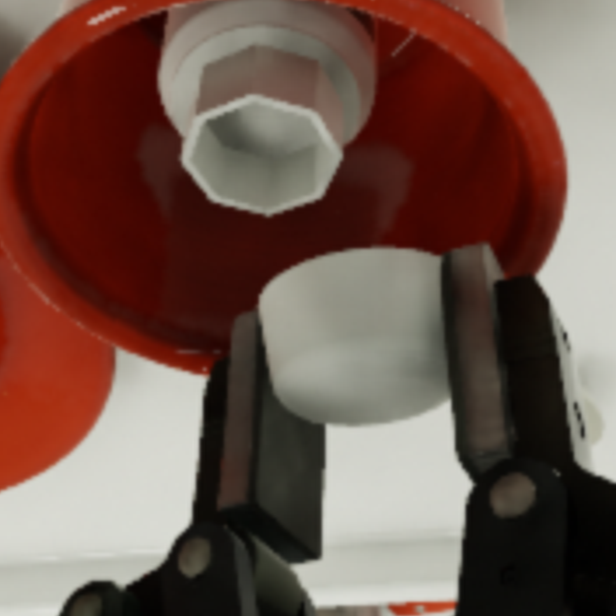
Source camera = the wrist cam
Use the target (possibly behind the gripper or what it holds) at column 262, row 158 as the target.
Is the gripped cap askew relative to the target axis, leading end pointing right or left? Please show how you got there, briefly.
Leading end at (360, 299)
10 mm back along its center line: (367, 357)
If it were straight, that would be at (360, 350)
The difference has a component of 7.9 px right
At about 6.62 px/mm, that's 7.9 / 6.62 = 1.2 mm
Its tail end leans asin(1.2 / 10) = 7° that way, so its leading end points left
Answer: Left

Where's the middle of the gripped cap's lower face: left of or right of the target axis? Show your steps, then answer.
Leading end at (360, 299), target at (262, 158)
Gap along the axis ≈ 20.9 mm
Pushed straight on, it lands at (360, 202)
Its miss has a component of 99.8 px right
Scale that way ≈ 6.04 px/mm
Offset = 99.8 / 6.04 = 16.5 mm
Answer: Right

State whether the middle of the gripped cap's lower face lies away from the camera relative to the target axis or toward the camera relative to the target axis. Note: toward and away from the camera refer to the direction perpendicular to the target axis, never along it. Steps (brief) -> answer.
Leading end at (360, 299), target at (262, 158)
Gap along the axis ≈ 20.9 mm
Pushed straight on, it lands at (360, 202)
Its miss has a component of 41.1 px away from the camera
Scale that way ≈ 4.36 px/mm
Offset = 41.1 / 4.36 = 9.4 mm
Answer: Away

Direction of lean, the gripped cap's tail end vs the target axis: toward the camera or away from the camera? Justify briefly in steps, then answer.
If it were straight, the gripped cap would be seen about 51° from end-on
It's seen about 64° from end-on
Its tail end leans 64 - 51 = 13° away from the camera, so its leading end points toward the camera
Answer: Away
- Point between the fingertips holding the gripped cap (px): (376, 313)
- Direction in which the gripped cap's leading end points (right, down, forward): [-0.06, -0.91, 0.40]
